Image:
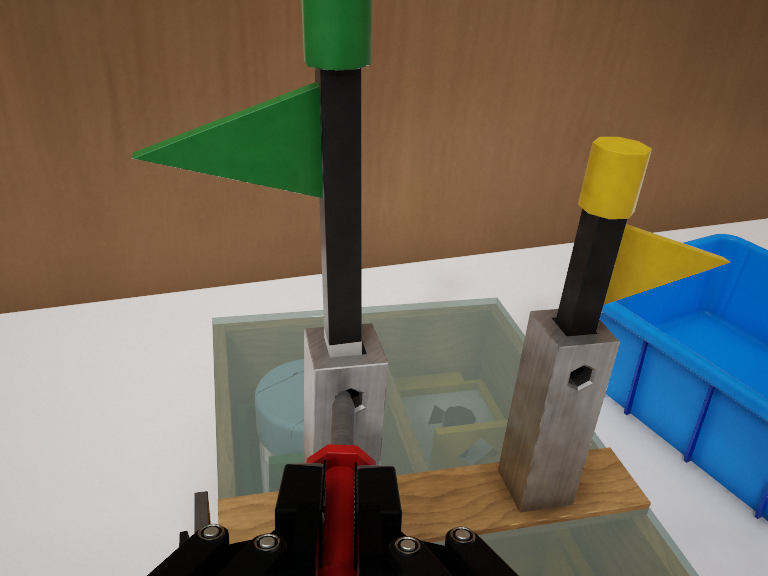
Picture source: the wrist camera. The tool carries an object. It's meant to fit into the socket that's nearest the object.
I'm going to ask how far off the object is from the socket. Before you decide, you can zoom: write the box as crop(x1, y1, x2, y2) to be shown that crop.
crop(300, 350, 440, 490)
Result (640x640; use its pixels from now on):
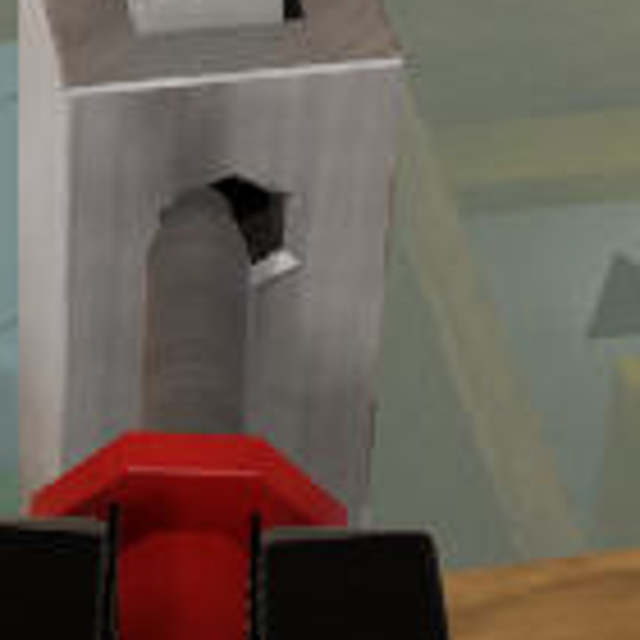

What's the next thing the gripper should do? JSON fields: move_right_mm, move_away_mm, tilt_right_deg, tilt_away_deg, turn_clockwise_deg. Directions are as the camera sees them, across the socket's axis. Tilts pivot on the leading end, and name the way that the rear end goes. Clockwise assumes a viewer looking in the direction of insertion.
{"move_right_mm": 1.2, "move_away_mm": 3.7, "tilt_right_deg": 12, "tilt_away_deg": 3, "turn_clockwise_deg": 0}
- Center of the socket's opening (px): (229, 236)
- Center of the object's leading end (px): (200, 205)
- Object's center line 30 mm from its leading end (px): (185, 589)
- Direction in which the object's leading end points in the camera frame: [-0.03, -0.51, 0.86]

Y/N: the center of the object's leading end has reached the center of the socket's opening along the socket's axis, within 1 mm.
Yes
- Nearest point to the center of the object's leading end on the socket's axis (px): (232, 246)
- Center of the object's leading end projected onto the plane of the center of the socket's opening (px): (197, 196)
